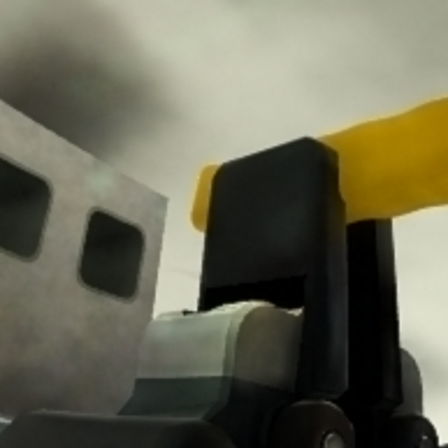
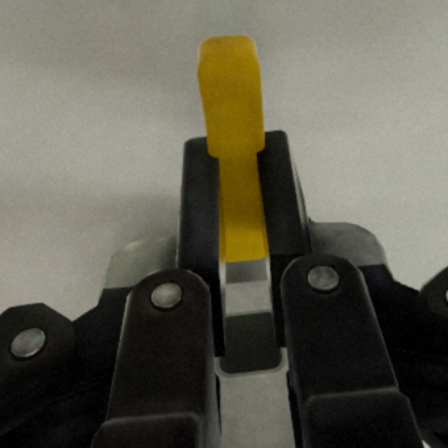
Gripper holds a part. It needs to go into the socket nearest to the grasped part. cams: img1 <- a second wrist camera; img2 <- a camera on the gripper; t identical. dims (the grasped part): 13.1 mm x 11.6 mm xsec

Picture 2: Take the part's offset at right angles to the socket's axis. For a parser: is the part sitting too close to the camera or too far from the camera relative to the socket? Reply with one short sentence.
It is too far from the camera.
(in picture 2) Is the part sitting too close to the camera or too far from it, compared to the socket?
Too far
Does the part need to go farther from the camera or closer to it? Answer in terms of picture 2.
Closer to the camera, by 6.2 mm.
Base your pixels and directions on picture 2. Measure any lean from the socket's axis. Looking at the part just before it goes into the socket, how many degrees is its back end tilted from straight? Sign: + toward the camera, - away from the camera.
+3.1°
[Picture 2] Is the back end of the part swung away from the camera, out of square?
No
